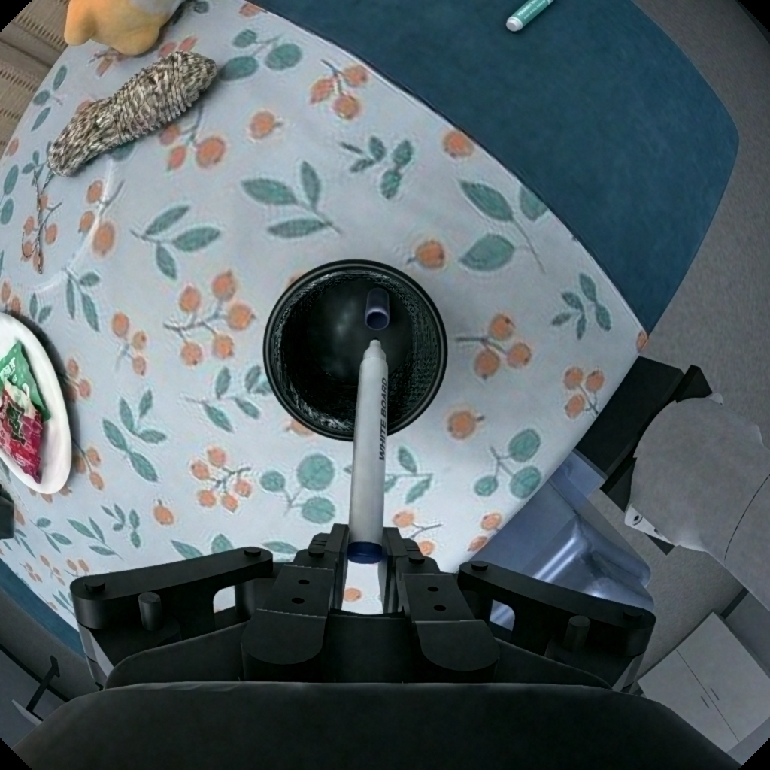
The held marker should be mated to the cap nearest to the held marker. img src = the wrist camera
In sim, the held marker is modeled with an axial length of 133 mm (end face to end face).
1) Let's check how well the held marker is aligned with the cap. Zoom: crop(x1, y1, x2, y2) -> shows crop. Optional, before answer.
crop(320, 290, 420, 390)
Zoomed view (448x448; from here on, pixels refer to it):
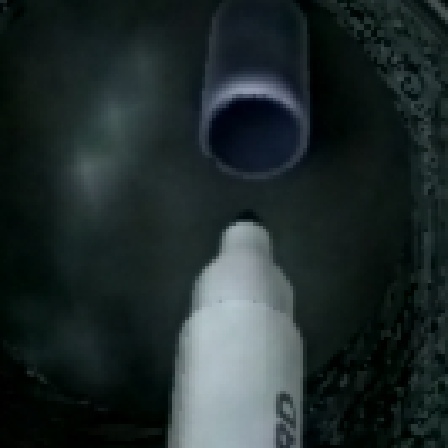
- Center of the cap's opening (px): [253, 136]
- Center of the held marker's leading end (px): [247, 213]
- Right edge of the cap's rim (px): [300, 139]
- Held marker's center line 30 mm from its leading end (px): [239, 367]
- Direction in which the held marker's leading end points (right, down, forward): [0.02, -0.72, 0.69]
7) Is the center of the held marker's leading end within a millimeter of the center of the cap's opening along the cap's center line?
No
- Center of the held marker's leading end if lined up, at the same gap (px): [249, 223]
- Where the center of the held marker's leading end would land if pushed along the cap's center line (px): [252, 126]
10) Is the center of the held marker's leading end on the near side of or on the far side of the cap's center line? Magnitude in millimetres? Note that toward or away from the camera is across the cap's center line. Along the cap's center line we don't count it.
Near side, 1.8 mm
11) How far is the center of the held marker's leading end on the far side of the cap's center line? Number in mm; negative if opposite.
-1.8
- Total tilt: 0 deg
